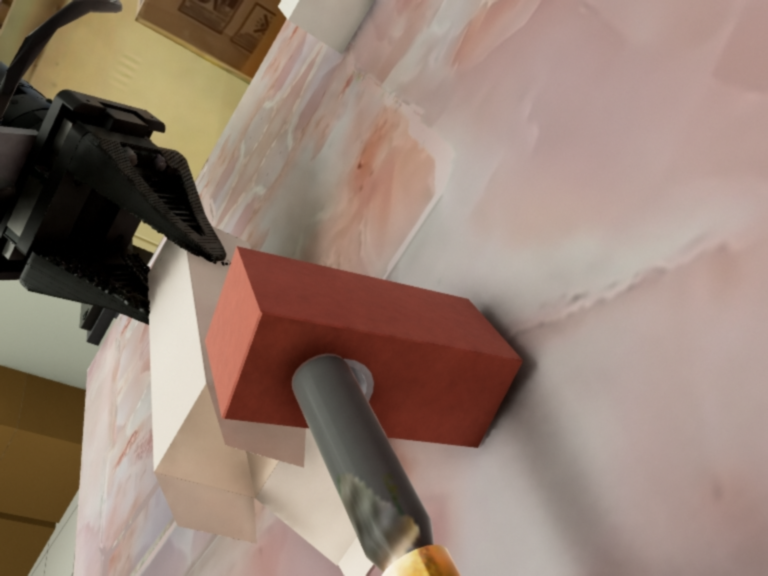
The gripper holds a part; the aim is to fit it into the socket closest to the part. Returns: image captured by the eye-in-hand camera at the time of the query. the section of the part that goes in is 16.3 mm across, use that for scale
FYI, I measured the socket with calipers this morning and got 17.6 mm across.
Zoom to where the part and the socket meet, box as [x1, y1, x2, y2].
[210, 200, 530, 520]
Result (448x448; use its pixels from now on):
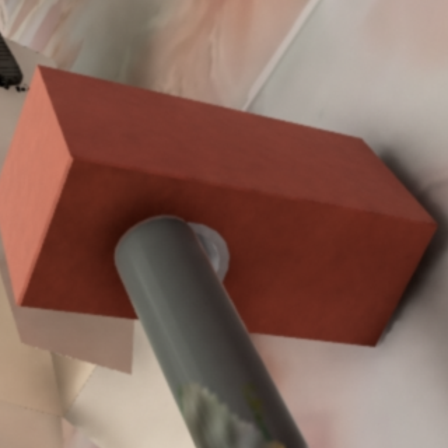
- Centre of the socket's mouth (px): [177, 268]
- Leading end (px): [152, 244]
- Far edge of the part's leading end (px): [163, 268]
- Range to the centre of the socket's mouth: 20.3 cm
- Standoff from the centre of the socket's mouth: 2.5 mm
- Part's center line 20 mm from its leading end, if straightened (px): [180, 308]
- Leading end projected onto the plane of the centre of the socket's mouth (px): [149, 237]

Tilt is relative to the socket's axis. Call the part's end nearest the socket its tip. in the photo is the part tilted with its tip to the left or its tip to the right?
left

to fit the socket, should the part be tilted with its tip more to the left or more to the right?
right

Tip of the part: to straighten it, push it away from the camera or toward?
Away

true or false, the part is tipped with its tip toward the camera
true

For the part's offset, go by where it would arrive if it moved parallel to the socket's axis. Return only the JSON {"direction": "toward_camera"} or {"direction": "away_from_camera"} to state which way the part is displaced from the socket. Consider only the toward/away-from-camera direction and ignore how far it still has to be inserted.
{"direction": "toward_camera"}

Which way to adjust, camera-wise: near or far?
Far.
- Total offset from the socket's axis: 10.3 mm
